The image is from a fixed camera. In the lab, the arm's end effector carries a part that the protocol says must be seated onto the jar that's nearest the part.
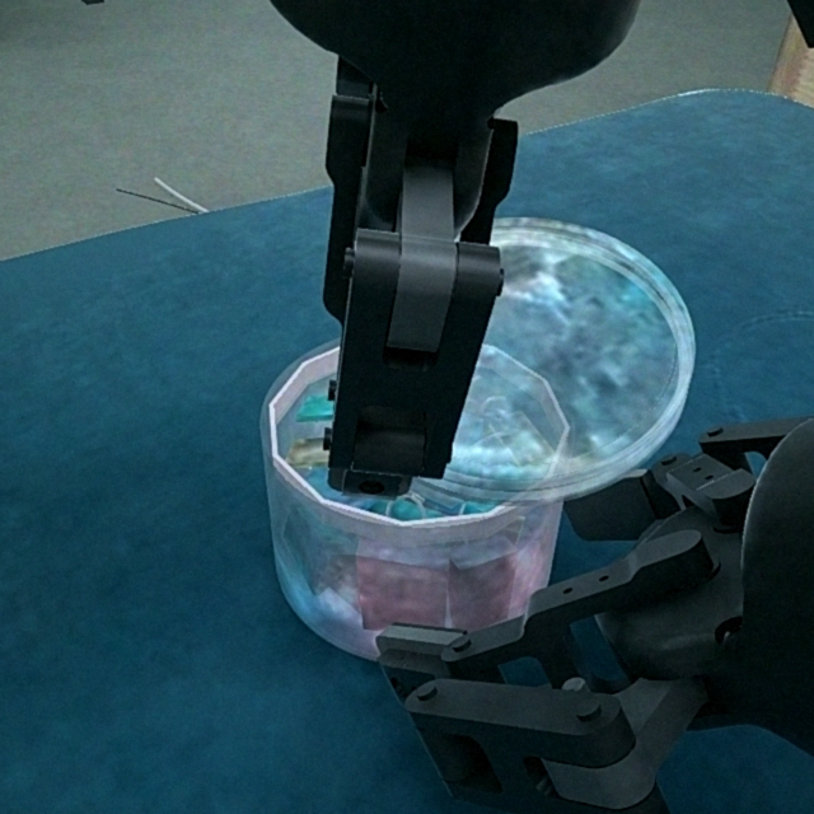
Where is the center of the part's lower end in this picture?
(513, 360)
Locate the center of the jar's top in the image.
(418, 416)
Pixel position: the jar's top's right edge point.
(568, 427)
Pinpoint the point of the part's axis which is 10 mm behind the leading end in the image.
(513, 338)
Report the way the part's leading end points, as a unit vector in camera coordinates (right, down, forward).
[0.10, 0.61, 0.79]
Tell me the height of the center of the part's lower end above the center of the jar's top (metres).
0.020 m
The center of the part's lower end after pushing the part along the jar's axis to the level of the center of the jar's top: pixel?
(507, 412)
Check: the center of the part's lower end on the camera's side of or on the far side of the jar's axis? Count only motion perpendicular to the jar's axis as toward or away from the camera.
Far side
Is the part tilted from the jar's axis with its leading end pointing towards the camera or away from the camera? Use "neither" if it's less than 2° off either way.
Away
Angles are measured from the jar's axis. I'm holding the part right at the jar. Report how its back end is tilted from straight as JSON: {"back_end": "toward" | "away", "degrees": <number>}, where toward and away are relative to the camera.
{"back_end": "toward", "degrees": 14.2}
